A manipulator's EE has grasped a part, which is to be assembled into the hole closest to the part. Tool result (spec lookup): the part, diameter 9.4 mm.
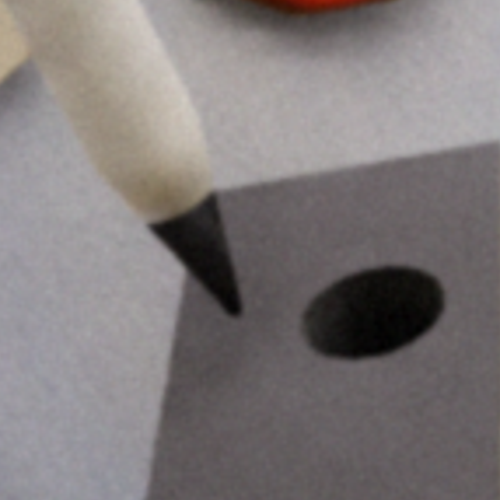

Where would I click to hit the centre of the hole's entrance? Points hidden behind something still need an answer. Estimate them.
[372, 311]
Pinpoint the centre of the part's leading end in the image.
[239, 319]
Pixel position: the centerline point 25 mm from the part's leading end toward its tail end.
[104, 64]
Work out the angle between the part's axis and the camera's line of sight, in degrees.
66.4 degrees
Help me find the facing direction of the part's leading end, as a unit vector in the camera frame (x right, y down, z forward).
[0.40, 0.81, 0.41]
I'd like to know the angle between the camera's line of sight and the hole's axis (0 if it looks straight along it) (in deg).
54.6 degrees
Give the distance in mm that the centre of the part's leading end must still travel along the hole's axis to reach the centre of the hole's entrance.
3.9 mm
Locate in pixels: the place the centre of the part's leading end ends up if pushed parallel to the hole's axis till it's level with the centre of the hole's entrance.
[251, 354]
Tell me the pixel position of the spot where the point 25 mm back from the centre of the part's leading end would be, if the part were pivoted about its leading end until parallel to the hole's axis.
[154, 69]
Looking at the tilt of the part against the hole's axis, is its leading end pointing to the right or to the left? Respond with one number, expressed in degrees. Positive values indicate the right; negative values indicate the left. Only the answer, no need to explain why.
8.6
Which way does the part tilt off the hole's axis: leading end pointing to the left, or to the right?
right
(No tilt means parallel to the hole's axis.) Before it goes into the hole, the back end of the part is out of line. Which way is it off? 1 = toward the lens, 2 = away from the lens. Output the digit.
2
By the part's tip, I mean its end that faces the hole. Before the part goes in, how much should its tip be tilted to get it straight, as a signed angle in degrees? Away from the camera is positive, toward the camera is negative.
+10.4°
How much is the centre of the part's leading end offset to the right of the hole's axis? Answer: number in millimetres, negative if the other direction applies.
-10.9
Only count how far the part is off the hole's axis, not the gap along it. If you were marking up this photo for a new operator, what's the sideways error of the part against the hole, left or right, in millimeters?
Left, 10.9 mm
